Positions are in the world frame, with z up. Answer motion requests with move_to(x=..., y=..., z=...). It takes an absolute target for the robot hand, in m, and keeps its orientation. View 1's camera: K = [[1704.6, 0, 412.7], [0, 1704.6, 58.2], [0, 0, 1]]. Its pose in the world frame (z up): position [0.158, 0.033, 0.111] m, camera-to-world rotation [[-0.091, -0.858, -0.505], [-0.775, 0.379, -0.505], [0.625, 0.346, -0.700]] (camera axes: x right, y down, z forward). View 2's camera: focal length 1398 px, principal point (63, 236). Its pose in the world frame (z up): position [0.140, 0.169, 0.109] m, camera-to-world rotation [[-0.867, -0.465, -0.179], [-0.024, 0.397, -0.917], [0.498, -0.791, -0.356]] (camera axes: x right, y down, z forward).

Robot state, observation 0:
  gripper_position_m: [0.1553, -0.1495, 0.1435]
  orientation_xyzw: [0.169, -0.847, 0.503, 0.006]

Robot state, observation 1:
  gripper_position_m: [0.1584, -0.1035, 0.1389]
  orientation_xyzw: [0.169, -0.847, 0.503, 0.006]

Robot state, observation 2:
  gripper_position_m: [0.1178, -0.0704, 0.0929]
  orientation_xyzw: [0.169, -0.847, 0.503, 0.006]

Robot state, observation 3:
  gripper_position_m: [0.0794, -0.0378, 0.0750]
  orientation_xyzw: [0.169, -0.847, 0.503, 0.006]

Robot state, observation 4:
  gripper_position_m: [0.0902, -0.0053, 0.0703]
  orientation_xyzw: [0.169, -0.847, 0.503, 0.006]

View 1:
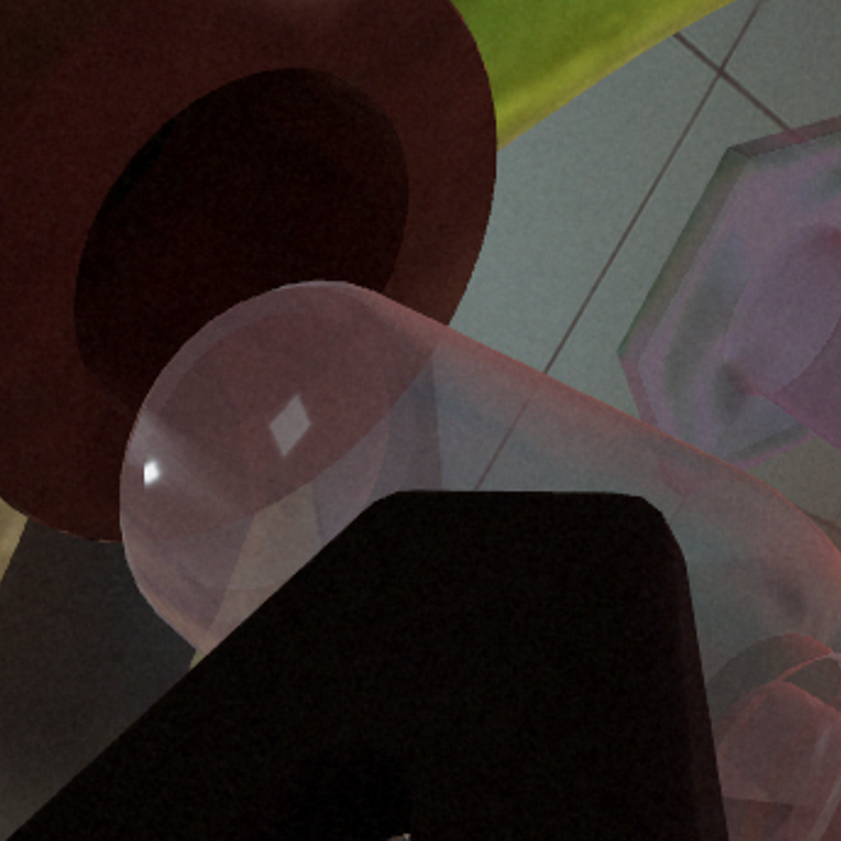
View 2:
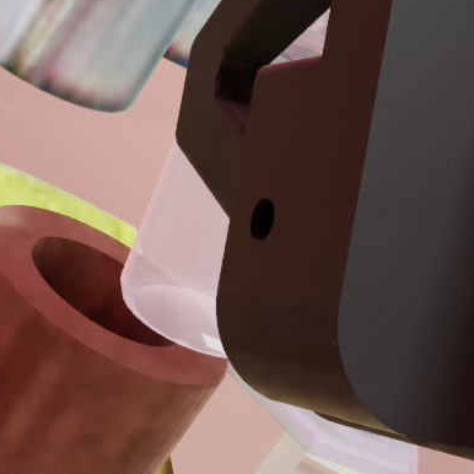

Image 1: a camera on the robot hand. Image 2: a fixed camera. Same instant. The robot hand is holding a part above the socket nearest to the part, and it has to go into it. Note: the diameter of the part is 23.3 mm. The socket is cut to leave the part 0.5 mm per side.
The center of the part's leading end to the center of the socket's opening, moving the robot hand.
move_to(x=0.1021, y=-0.0082, z=0.0668)
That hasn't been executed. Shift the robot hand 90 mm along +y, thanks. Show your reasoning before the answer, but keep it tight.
Now at [0.0902, -0.0053, 0.0703]
Move by [0.0000, 0.0900, 0.0000]
x: 0.0902 + 0.0000 = 0.0902
y: -0.0053 + 0.0900 = 0.0847
z: 0.0703 + 0.0000 = 0.0703
Final answer: move_to(x=0.0902, y=0.0847, z=0.0703)
